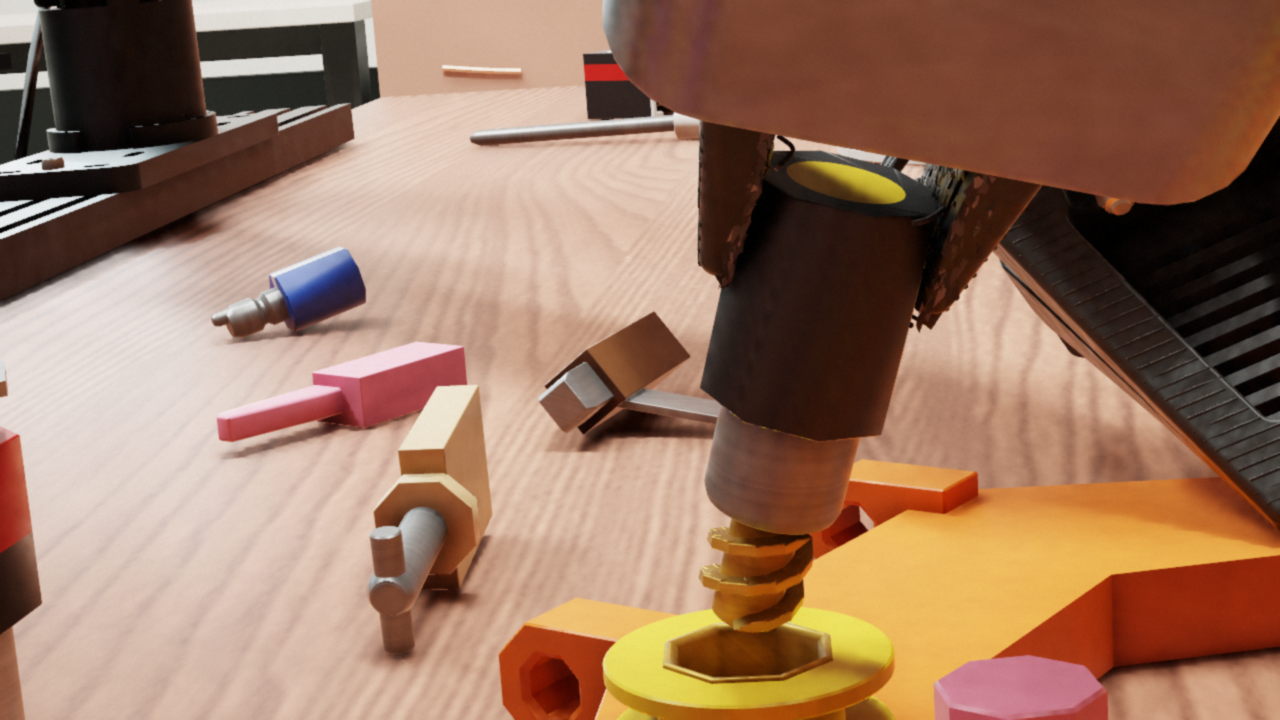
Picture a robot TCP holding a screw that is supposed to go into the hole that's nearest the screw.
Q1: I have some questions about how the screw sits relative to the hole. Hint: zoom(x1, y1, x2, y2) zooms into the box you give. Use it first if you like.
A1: zoom(580, 240, 1060, 720)
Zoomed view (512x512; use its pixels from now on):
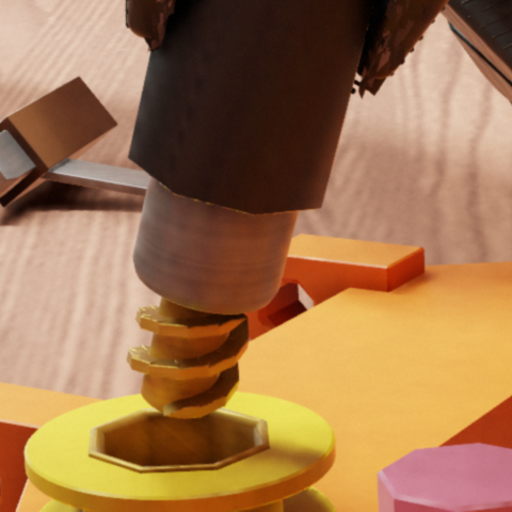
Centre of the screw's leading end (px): (175, 399)
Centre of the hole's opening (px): (179, 436)
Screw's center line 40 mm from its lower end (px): (254, 62)
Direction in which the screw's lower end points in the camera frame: [-0.18, 0.91, 0.37]
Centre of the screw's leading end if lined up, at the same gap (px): (177, 399)
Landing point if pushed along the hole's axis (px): (178, 435)
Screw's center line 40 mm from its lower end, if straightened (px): (153, 38)
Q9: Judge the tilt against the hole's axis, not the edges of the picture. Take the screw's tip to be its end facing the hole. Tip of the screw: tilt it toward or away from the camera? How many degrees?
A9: Toward, 10.1°
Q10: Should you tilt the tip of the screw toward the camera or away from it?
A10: toward
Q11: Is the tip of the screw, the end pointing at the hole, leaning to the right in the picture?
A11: No
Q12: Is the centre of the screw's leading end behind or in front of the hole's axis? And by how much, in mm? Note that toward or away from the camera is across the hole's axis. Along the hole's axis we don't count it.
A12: Behind, 0.1 mm
